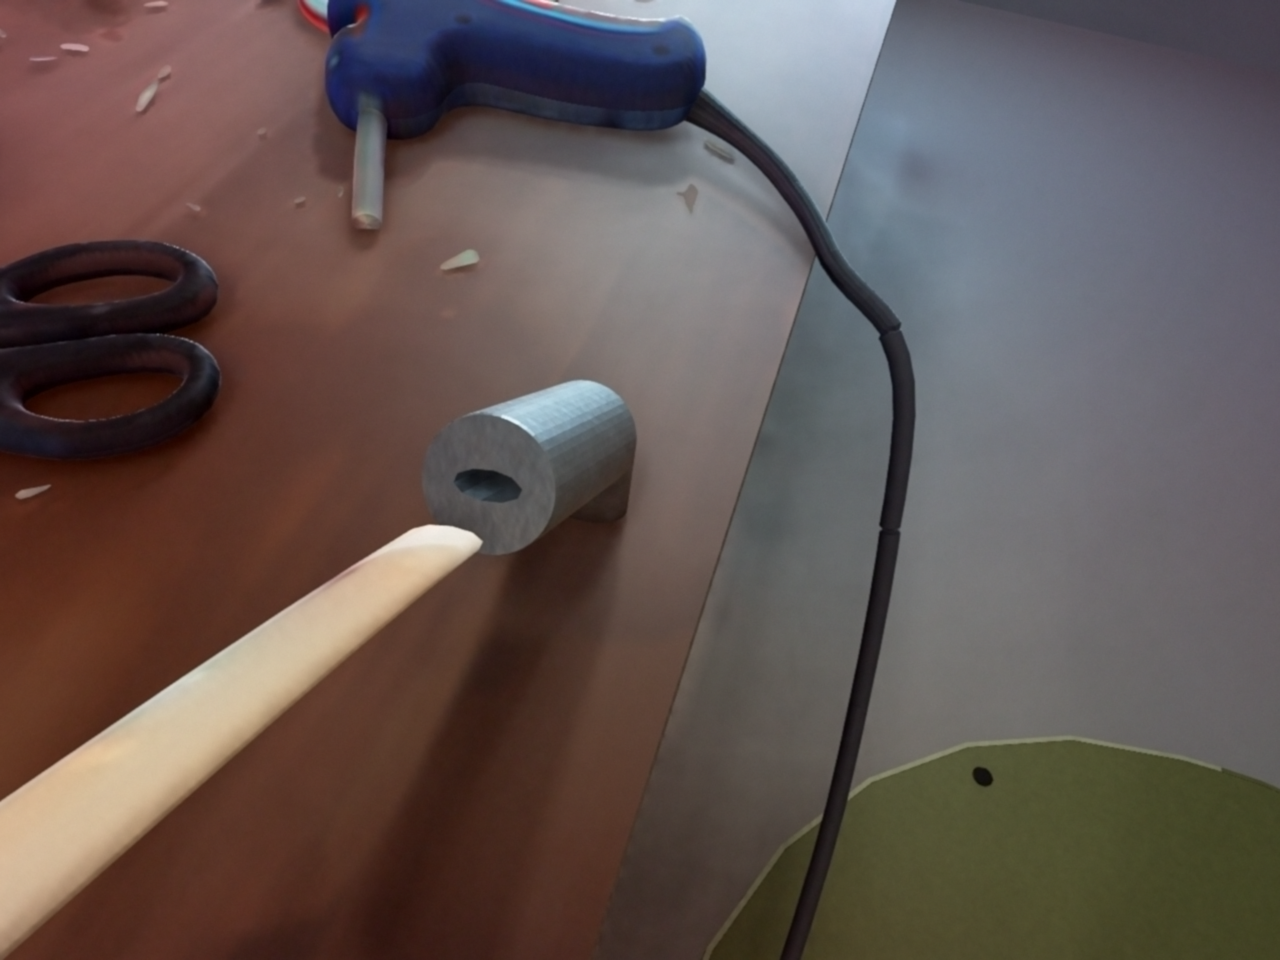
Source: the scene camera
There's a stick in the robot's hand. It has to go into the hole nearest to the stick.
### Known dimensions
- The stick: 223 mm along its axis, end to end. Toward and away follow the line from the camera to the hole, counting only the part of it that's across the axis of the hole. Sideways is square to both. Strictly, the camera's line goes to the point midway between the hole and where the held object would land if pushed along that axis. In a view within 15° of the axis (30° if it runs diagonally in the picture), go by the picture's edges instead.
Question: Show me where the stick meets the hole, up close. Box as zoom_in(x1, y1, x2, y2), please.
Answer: zoom_in(220, 370, 620, 770)
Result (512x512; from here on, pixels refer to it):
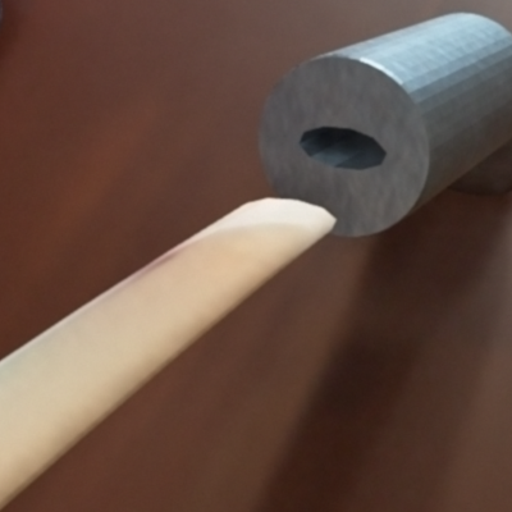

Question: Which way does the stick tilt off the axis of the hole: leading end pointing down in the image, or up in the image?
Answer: Up

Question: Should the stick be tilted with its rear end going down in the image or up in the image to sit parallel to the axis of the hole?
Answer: Up

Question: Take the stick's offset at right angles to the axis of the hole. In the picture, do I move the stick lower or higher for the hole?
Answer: Move it higher in the picture.

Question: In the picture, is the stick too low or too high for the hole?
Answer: It's too low in the picture.

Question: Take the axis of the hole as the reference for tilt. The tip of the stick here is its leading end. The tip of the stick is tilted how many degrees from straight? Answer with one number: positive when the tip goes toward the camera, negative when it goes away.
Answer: +3°

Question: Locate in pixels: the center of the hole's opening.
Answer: [342, 148]

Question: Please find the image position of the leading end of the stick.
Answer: [292, 214]

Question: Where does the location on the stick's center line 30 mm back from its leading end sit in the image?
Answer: [107, 341]

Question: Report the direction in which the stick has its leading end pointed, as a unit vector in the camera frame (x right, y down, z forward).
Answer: [0.27, -0.26, 0.93]

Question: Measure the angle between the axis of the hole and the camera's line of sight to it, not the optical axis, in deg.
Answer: 27°

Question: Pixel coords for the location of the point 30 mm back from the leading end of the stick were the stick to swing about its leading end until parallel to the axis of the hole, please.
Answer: [114, 319]

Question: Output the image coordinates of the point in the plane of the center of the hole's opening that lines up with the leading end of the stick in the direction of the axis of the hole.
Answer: [357, 176]
